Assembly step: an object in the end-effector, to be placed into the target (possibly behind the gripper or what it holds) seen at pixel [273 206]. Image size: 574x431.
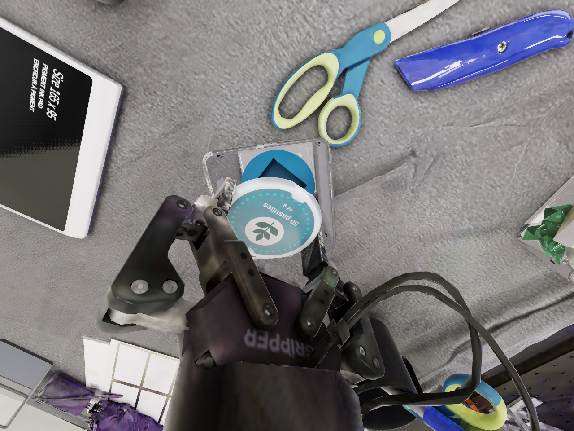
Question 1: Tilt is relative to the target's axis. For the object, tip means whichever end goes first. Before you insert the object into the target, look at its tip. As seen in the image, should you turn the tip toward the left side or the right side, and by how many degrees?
The right side, 7 degrees

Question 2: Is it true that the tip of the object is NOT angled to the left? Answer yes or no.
no

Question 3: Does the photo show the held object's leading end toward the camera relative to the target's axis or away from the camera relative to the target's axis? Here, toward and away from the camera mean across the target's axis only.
Away

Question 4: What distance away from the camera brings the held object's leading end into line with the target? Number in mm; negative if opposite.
-5.2

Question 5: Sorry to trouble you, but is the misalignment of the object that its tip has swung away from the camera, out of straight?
No

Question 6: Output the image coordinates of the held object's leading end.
(270, 221)

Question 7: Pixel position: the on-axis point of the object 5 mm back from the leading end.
(270, 225)

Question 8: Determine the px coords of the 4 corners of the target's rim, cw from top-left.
(203, 155), (327, 139), (334, 250), (230, 259)

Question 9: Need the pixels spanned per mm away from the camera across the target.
1.1

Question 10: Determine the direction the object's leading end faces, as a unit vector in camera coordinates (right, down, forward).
[-0.03, -0.63, 0.78]

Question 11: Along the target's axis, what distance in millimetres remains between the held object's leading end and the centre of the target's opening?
17.9 mm

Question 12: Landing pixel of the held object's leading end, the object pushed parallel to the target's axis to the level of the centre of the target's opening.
(272, 212)
